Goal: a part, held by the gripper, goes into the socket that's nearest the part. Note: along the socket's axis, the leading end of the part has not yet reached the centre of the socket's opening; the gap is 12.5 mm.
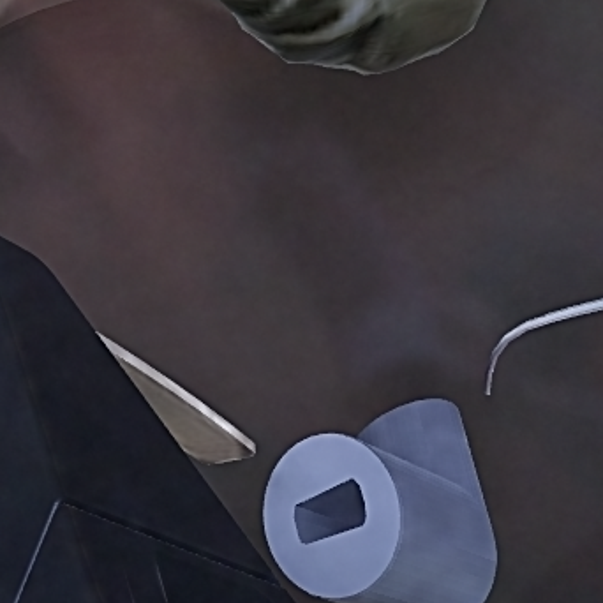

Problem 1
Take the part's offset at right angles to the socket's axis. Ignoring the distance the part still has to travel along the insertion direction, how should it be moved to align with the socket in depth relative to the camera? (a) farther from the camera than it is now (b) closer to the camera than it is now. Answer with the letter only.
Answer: b
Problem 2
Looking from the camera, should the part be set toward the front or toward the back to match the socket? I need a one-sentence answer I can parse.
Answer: It should be set toward the front.
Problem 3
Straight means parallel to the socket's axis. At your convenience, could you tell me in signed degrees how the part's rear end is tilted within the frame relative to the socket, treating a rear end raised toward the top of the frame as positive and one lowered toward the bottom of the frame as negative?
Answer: +7°
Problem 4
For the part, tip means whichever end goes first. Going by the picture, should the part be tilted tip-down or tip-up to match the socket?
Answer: tip-up
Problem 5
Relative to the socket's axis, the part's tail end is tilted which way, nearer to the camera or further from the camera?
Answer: Further
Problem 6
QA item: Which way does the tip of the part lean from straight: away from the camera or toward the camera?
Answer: The tip leans 5° toward the camera.
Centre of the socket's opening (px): (329, 513)
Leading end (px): (237, 456)
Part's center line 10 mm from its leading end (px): (186, 424)
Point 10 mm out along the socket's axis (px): (286, 498)
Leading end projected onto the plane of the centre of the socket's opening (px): (292, 477)
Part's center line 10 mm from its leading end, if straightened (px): (189, 438)
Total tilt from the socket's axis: 8°
